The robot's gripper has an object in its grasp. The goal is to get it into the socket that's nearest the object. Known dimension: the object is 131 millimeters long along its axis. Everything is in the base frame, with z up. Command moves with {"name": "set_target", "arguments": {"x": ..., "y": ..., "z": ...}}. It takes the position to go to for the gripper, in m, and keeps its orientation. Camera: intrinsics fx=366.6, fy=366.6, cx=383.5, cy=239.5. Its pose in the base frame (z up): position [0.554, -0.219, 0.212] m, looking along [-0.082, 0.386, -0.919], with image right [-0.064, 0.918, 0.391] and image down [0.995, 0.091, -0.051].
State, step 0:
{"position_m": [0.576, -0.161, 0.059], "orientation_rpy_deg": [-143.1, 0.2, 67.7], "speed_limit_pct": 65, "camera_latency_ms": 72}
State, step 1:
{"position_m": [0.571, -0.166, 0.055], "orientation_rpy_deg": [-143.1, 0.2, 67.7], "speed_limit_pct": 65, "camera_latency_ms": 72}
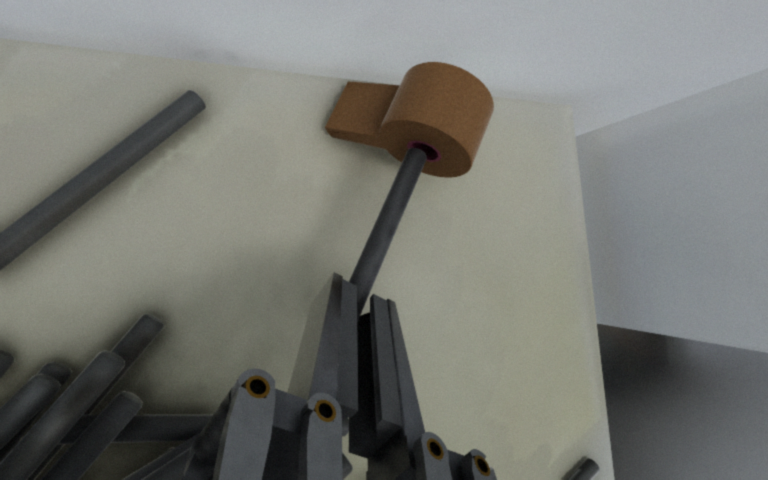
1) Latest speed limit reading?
65%
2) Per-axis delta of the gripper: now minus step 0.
[-0.005, -0.005, -0.004]
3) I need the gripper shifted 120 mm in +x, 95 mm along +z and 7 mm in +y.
{"name": "set_target", "arguments": {"x": 0.691, "y": -0.159, "z": 0.150}}
